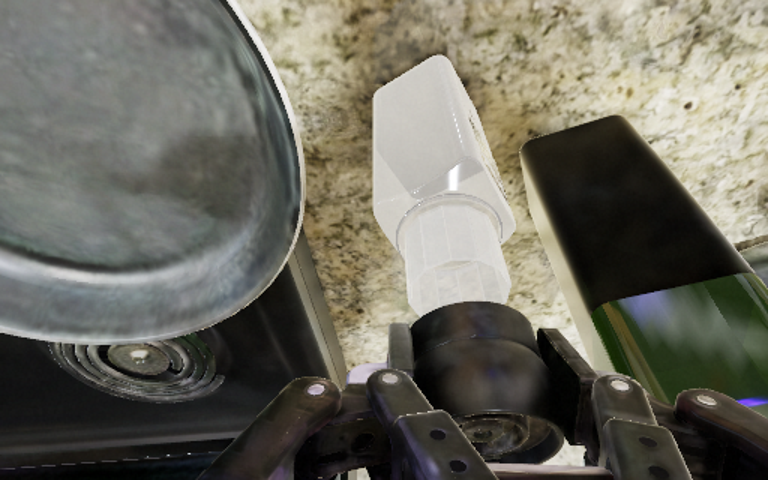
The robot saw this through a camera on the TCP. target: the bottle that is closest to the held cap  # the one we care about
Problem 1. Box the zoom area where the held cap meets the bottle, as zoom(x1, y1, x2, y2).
zoom(270, 150, 600, 480)
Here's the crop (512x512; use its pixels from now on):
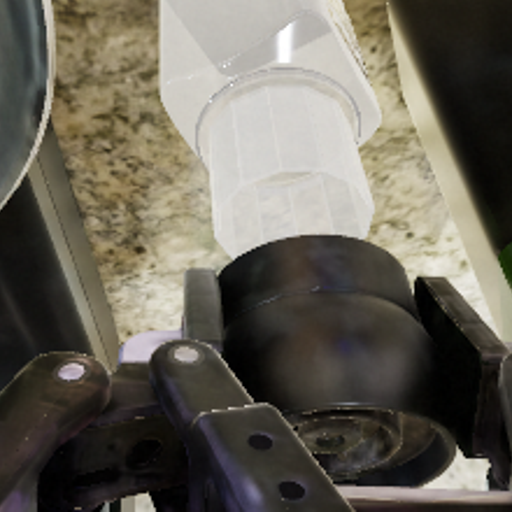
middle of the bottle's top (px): [292, 222]
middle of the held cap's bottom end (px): [307, 297]
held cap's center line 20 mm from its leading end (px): [319, 374]
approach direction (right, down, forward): [-0.02, -0.67, 0.74]
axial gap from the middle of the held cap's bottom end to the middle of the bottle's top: 21.5 mm
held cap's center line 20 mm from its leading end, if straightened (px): [321, 374]
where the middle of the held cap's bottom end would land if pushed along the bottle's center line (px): [294, 228]
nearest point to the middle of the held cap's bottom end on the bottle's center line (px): [305, 292]
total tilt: 1 degree
